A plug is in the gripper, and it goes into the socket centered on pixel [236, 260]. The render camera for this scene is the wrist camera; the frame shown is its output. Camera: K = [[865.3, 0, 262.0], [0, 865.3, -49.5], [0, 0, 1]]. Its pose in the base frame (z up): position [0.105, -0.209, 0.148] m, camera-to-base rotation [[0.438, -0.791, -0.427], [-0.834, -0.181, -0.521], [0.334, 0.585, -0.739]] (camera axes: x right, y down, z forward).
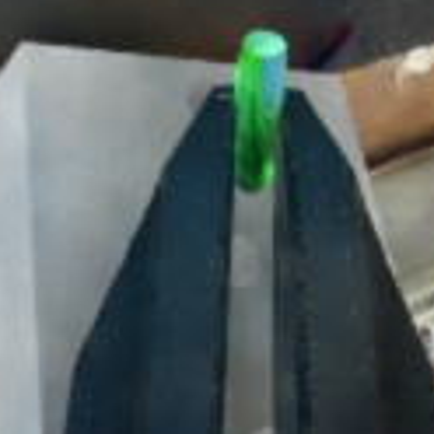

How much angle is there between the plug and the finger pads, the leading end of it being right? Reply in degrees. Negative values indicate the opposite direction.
-2

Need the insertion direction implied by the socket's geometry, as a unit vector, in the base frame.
[-0.95, 0.00, -0.32]

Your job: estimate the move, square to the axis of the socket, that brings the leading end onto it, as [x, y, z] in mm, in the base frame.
[-1.0, -12.0, 3.1]

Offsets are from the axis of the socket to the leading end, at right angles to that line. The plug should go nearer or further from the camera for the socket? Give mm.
Further, 8.9 mm.

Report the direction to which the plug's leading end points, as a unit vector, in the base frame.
[-0.94, -0.34, 0.08]

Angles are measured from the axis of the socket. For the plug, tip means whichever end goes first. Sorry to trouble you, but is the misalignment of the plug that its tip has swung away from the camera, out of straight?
Yes

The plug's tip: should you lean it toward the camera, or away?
toward
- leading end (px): (250, 182)
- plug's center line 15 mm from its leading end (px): (260, 107)
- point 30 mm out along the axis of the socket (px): (335, 194)
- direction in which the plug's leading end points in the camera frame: [-0.10, 0.85, 0.52]
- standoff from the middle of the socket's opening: 25.5 mm
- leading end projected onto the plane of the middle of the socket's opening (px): (173, 241)
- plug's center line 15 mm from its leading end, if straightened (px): (305, 140)
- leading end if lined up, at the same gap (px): (319, 205)
